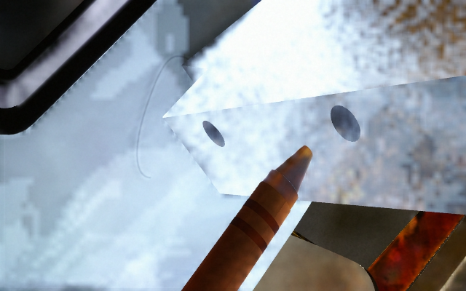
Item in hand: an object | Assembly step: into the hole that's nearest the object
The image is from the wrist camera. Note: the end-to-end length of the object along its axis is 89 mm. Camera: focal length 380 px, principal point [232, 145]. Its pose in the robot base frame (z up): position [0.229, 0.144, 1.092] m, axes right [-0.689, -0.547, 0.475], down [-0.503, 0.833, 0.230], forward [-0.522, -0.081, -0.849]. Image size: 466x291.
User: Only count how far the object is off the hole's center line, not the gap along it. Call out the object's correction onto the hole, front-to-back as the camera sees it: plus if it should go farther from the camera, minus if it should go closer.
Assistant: +11.1 mm

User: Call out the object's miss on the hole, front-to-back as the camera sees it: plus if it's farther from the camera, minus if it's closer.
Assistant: -11.1 mm

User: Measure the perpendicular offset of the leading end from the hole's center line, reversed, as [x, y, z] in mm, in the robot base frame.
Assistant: [-10.7, 4.9, -3.4]

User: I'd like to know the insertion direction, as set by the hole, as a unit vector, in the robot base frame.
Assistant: [-0.28, -0.88, -0.37]

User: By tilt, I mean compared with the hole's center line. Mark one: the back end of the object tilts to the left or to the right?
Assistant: left

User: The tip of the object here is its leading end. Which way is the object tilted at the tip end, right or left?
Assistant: Right

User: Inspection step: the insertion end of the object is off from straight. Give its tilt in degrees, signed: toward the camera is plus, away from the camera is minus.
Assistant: 10°

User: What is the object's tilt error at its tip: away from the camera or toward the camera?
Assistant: The tip is off by 10° toward the camera.

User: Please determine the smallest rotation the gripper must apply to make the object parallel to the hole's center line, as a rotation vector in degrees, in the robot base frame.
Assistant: [10, -2, -4]
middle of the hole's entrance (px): [345, 124]
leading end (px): [308, 150]
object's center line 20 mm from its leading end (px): [262, 216]
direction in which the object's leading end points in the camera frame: [0.58, -0.73, 0.36]
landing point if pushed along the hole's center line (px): [342, 90]
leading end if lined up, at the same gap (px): [314, 182]
